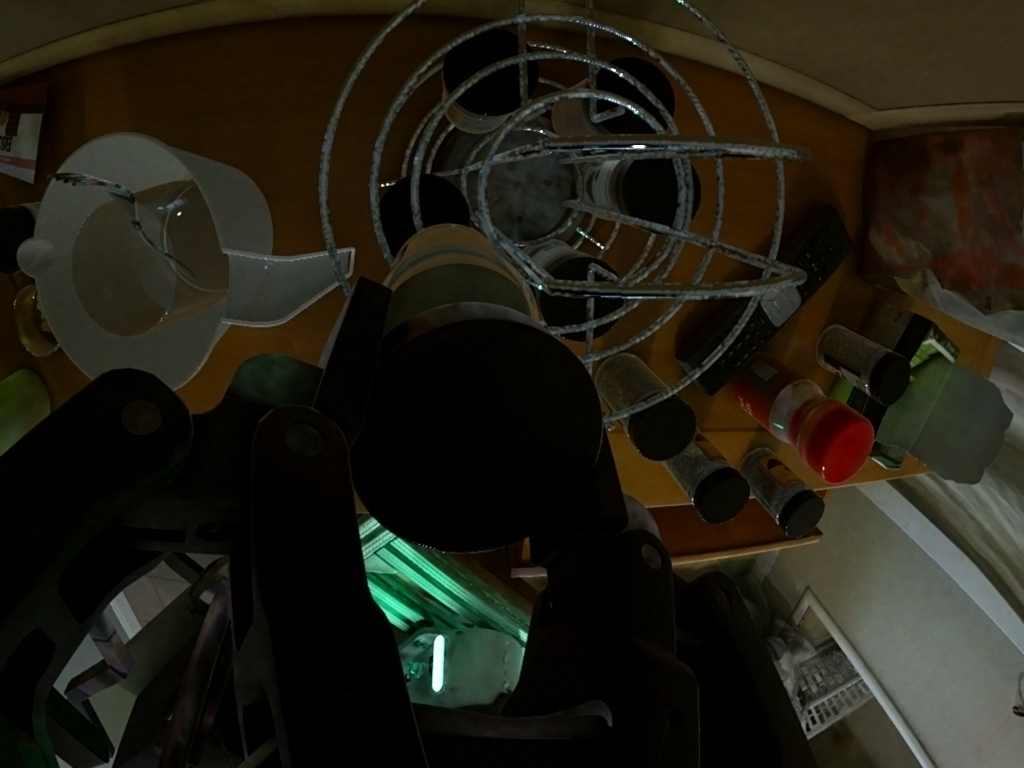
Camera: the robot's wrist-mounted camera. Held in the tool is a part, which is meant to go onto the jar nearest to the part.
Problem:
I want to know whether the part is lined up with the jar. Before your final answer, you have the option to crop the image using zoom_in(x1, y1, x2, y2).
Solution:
zoom_in(280, 100, 690, 510)
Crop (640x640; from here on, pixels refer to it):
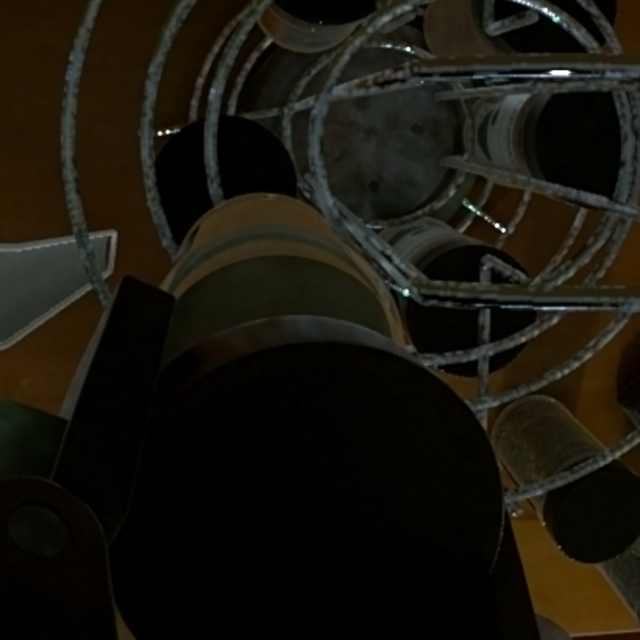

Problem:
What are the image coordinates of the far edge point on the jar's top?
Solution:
(288, 468)

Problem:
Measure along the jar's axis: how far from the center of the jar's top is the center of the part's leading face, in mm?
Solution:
37 mm

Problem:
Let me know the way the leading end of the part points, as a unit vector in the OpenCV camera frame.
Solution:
[-0.27, -0.36, 0.89]

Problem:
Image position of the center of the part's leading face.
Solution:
(291, 498)

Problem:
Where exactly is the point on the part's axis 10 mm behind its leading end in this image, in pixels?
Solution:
(308, 537)

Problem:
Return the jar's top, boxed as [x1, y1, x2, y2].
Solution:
[159, 250, 387, 468]

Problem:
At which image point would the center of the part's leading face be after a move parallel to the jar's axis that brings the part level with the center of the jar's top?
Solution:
(277, 396)

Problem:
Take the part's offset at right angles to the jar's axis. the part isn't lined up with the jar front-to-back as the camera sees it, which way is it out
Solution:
back, away from the camera

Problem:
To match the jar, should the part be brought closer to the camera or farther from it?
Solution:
Closer

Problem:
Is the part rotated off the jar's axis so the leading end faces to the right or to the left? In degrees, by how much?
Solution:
7° left

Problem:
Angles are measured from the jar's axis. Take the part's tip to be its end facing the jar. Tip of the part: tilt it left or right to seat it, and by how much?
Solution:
Right by 7°
